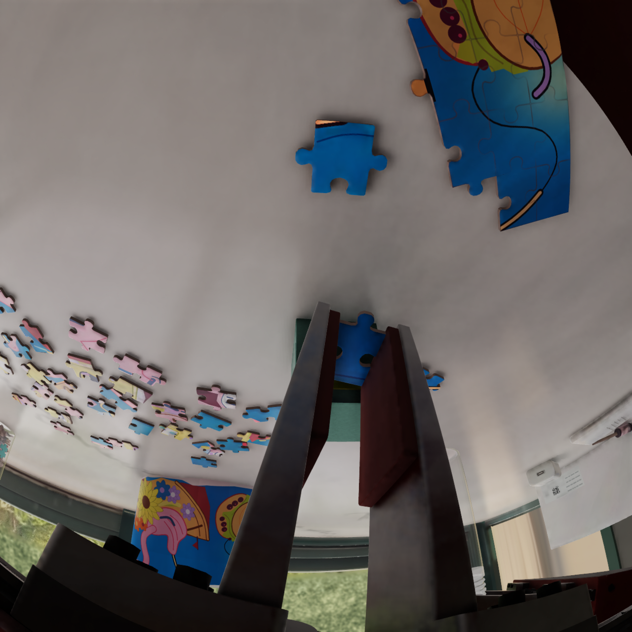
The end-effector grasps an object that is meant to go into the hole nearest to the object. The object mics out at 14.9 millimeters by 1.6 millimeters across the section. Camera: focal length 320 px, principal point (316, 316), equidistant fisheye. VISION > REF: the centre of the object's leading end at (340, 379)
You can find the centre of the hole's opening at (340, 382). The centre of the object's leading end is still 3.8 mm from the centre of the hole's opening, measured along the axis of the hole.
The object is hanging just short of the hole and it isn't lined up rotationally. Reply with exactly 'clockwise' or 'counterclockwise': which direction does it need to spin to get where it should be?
counterclockwise
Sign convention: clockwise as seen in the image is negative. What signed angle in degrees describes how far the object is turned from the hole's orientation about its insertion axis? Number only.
-9
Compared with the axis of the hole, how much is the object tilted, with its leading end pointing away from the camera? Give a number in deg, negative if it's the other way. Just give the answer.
-12
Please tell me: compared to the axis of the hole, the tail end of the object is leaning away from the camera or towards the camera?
Away
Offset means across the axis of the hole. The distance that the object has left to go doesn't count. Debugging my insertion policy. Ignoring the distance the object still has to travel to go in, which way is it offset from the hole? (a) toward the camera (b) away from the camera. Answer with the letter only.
a
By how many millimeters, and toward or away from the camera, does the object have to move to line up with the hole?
1.9 mm away from the camera.
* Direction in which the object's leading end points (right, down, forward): [-0.24, 0.81, 0.53]
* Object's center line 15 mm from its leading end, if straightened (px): (350, 348)
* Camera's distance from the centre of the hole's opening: 10.2 cm
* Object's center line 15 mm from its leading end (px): (356, 342)
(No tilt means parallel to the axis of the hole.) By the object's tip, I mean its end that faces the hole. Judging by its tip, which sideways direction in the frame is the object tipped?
Left
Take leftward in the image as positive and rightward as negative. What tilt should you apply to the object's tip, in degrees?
-4°
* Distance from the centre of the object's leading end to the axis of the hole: 1.9 mm
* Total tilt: 13 degrees
